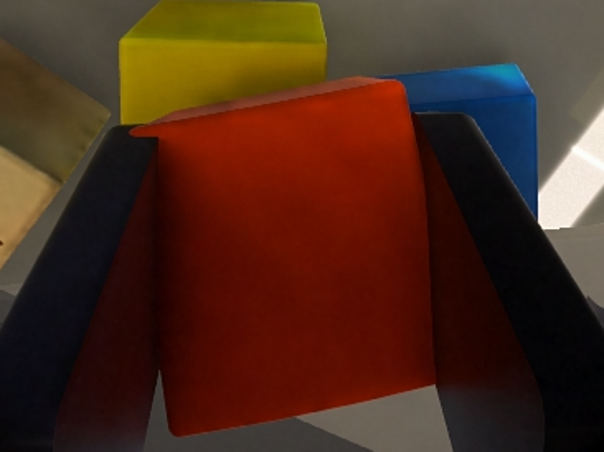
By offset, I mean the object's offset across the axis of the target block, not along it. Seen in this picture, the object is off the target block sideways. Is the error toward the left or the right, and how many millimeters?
Toward the right, 10 mm

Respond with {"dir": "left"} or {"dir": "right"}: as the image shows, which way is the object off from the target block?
{"dir": "right"}

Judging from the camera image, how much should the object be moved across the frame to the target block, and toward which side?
10 mm toward the left

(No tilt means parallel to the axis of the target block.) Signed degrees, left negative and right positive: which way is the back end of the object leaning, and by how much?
-3°

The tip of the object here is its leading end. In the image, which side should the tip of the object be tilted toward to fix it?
Left

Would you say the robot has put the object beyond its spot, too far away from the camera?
Yes

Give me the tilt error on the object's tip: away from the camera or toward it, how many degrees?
Away from the camera, 21°

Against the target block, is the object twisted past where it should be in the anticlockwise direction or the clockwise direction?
anticlockwise

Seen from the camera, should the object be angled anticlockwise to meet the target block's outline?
No

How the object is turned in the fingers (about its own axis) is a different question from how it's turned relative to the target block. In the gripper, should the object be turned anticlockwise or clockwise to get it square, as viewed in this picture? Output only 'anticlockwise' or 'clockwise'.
clockwise

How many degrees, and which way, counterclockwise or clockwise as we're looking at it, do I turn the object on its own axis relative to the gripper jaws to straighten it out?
10 degrees clockwise

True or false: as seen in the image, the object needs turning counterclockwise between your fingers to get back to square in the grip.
False
